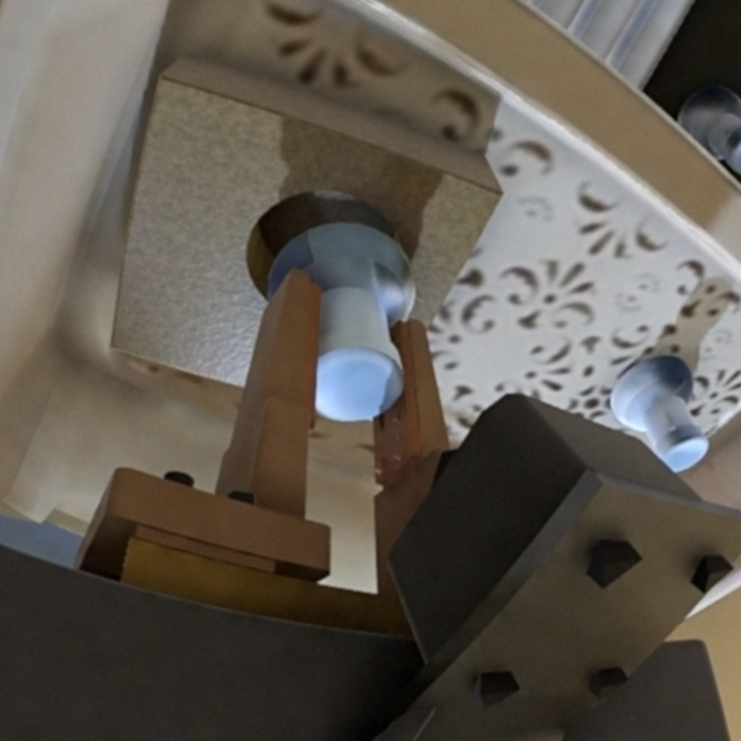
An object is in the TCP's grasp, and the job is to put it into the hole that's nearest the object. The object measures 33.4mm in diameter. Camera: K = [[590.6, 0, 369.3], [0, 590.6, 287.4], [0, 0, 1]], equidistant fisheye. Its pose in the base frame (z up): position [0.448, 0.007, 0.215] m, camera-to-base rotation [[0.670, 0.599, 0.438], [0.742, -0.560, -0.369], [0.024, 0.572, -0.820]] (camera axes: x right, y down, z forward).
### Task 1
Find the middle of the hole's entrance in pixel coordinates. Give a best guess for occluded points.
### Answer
[323, 261]
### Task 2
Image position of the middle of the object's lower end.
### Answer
[340, 286]
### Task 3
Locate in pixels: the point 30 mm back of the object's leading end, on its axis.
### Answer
[351, 375]
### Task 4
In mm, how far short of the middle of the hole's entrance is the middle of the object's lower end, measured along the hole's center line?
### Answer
7 mm
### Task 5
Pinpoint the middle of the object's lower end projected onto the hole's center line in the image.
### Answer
[322, 278]
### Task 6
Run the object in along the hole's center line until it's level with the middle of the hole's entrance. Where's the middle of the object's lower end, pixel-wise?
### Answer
[341, 269]
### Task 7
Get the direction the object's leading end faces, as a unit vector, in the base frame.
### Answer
[-0.05, -0.06, -1.00]
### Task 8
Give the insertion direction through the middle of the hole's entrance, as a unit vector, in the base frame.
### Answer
[0.00, 0.00, -1.00]
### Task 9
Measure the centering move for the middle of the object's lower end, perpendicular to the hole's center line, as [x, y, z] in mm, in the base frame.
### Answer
[-4.6, -1.5, 0.0]
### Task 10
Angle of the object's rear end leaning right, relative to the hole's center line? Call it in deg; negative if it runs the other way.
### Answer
4.7
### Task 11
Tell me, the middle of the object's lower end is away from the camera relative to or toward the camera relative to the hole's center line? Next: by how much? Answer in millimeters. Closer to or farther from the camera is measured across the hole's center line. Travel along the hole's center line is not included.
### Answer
away, 2 mm
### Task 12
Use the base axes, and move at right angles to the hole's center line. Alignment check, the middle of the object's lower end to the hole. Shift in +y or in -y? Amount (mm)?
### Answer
-y, 2 mm
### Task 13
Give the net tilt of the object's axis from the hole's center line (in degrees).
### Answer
4.8°
